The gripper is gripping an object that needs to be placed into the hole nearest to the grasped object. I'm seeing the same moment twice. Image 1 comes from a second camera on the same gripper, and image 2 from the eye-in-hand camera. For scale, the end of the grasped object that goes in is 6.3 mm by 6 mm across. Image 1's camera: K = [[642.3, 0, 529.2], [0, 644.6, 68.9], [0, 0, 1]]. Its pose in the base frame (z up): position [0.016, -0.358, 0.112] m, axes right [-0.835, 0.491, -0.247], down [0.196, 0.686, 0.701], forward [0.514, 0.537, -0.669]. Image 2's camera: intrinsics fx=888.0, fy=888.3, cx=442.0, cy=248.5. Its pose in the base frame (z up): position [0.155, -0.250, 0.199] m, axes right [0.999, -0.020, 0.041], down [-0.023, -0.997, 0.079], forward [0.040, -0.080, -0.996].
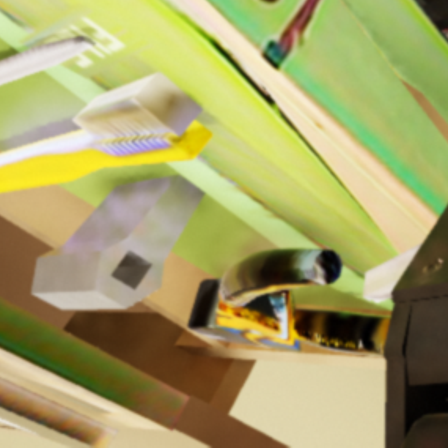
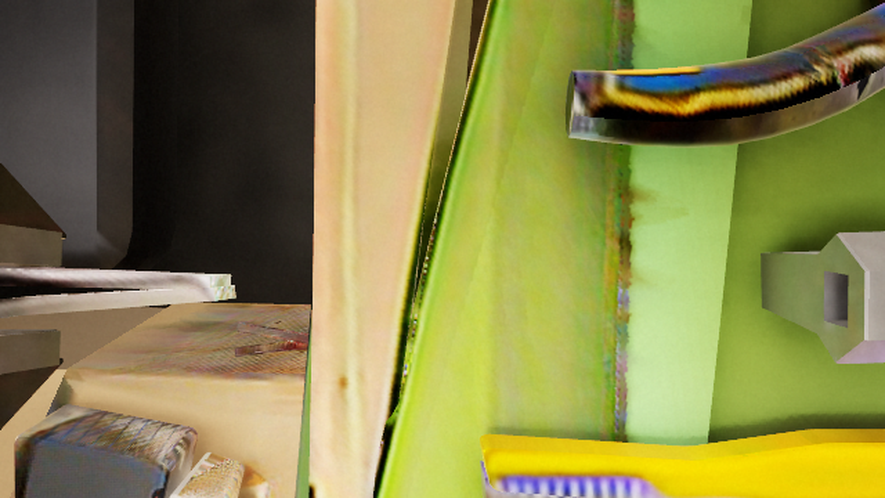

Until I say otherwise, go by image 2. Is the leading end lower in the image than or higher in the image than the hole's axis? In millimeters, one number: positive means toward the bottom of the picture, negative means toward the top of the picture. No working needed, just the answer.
-4.3
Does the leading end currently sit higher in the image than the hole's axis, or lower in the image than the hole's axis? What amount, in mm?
higher, 4.3 mm
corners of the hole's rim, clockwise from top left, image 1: [129, 249], [152, 264], [135, 290], [110, 275]
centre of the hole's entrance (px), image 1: [132, 269]
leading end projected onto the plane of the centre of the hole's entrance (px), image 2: [852, 271]
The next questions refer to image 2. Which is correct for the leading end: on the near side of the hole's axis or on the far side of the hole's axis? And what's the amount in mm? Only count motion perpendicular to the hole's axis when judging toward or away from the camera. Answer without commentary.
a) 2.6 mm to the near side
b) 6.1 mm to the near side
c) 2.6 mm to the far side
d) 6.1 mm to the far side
b
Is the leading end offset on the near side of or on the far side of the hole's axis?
near side
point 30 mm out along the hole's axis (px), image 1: [188, 265]
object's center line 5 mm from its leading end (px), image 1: [387, 279]
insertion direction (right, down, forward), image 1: [-0.84, 0.20, 0.51]
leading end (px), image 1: [370, 288]
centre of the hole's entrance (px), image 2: [835, 298]
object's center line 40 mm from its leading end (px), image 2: [18, 294]
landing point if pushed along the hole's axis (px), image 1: [133, 295]
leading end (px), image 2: [225, 287]
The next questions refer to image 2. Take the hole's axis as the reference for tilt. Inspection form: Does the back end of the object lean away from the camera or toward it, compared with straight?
The back end leans 20° away from the camera.
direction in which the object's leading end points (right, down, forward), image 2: [0.95, -0.04, -0.31]
